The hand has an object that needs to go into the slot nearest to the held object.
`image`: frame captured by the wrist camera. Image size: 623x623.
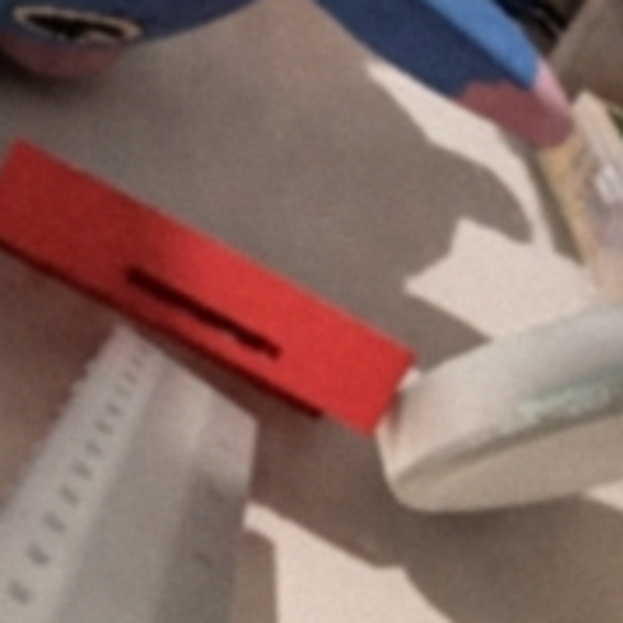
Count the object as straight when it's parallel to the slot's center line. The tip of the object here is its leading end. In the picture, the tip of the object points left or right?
right
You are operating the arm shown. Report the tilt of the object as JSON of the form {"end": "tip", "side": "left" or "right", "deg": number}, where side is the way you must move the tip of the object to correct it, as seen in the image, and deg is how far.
{"end": "tip", "side": "left", "deg": 7.3}
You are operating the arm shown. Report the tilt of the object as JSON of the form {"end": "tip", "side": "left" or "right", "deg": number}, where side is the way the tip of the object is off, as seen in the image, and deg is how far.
{"end": "tip", "side": "right", "deg": 7.3}
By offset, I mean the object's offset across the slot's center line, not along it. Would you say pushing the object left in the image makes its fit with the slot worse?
Yes
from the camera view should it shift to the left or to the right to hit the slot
to the right
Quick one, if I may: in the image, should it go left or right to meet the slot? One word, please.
right
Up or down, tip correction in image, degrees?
Down 8.8°
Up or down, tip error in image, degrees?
Up 8.8°
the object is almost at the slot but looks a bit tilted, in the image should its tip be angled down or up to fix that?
its tip should be angled down.
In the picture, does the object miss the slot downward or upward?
It misses downward in the picture.
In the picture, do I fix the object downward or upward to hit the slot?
Fix it upward in the picture.
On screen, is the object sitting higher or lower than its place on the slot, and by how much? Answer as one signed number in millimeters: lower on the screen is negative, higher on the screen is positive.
-11.8 mm
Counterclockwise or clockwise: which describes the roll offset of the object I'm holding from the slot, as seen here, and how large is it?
Clockwise, 6.9°.
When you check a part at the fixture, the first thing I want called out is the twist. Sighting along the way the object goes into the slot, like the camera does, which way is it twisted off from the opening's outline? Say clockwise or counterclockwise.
clockwise
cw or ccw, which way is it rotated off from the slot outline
cw
